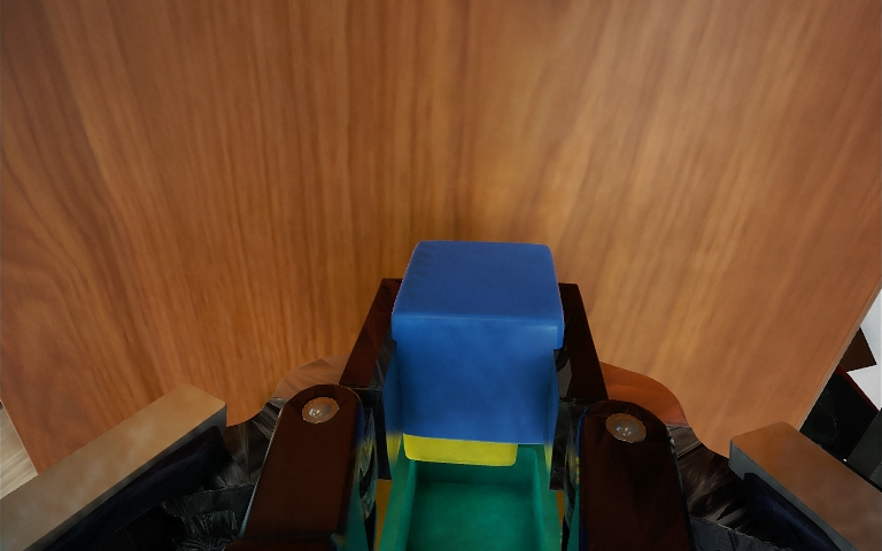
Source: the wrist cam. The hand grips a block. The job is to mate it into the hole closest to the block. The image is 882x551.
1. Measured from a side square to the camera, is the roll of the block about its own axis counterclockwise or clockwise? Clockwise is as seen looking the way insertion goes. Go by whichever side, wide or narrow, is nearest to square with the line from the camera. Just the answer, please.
Clockwise
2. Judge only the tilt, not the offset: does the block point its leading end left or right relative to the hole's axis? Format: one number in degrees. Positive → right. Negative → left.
0
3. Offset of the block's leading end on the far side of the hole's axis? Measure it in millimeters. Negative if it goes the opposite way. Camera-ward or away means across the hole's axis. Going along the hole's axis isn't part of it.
+3.1
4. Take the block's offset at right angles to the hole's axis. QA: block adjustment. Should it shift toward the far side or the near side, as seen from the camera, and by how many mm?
Near side, 3.1 mm
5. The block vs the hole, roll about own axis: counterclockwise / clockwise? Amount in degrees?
Clockwise, 1°
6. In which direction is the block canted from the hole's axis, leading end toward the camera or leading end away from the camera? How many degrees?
Away, 1°
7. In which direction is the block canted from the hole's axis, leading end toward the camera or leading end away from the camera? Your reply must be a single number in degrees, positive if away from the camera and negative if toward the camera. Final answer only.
+1
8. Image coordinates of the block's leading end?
(475, 390)
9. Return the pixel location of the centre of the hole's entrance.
(472, 499)
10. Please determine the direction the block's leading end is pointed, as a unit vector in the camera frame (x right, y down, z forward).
[0.02, 0.87, 0.50]
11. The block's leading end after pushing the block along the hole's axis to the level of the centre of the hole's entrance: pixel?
(473, 489)
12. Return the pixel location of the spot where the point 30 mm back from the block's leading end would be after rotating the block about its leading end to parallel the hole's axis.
(478, 273)
